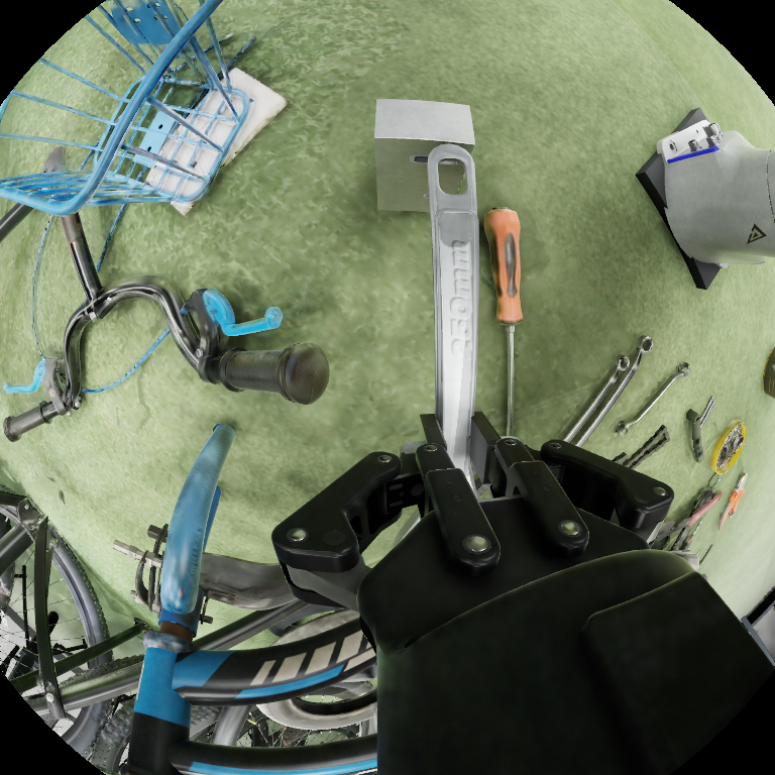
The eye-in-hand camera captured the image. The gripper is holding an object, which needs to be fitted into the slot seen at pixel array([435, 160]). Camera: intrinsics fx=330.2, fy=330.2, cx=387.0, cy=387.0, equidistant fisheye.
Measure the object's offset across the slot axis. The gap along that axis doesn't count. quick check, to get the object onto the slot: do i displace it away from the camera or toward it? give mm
away from the camera, 21.8 mm

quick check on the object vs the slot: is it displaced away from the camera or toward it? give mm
toward the camera, 21.8 mm

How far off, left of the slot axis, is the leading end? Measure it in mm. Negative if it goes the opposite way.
-8.0

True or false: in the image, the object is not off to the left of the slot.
True

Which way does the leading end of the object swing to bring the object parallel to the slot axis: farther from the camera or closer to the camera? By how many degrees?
11 degrees farther

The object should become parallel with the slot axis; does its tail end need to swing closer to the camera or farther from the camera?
Closer
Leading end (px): (449,145)
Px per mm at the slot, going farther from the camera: 1.0
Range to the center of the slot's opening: 21.0 cm
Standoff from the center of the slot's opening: 7.0 mm
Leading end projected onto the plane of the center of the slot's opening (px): (448,136)
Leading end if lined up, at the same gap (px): (436,169)
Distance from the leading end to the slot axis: 23.2 mm
